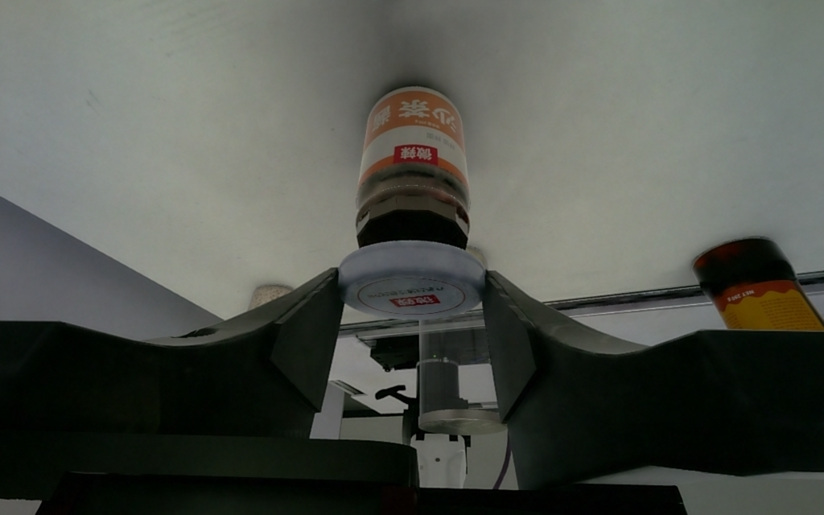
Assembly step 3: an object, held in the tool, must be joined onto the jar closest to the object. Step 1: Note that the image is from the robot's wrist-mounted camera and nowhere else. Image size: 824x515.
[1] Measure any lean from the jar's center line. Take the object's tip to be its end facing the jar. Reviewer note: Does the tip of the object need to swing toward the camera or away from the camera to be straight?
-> The tip needs to swing 8° away from the camera.
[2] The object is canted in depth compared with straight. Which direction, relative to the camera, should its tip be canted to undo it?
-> Away from the camera
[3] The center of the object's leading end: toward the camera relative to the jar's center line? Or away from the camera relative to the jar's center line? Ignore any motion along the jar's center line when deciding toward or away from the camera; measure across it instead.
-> toward
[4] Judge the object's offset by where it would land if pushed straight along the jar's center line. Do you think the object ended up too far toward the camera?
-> Yes
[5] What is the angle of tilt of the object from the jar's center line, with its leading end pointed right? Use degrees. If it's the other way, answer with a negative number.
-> -1
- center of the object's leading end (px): (411, 275)
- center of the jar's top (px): (412, 246)
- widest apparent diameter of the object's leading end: 147 px
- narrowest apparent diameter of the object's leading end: 59 px
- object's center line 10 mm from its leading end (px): (411, 296)
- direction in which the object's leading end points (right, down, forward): [0.01, -0.90, 0.44]
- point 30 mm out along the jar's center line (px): (410, 300)
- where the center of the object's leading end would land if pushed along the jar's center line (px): (412, 231)
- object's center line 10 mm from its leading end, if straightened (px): (411, 295)
